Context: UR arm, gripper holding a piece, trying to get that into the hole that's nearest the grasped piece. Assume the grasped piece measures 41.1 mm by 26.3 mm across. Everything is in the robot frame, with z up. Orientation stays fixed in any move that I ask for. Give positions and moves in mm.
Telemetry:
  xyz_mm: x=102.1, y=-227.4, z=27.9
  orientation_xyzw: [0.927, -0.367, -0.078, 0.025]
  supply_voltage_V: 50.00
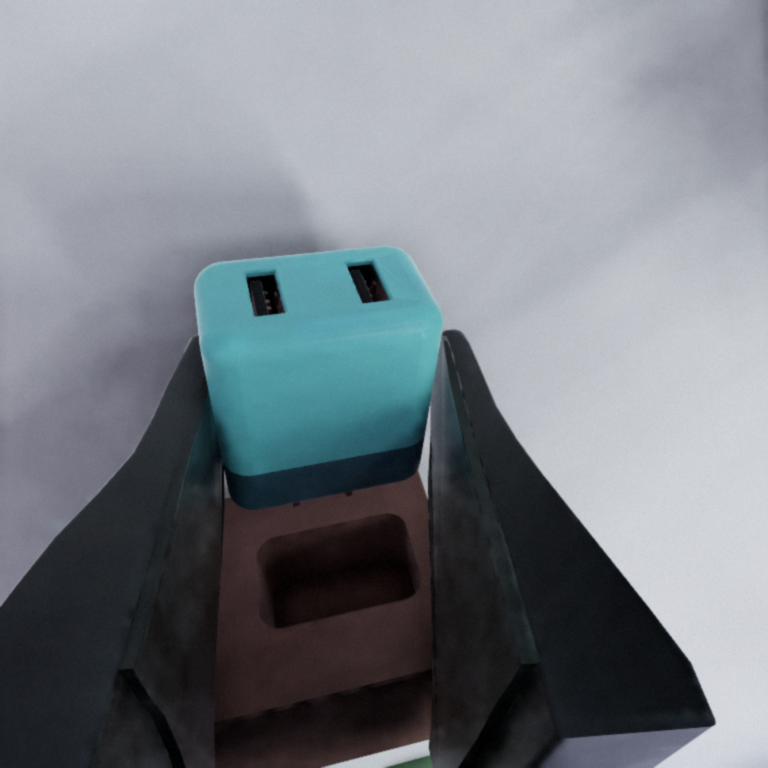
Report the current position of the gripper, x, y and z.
x=102.1, y=-227.4, z=27.9
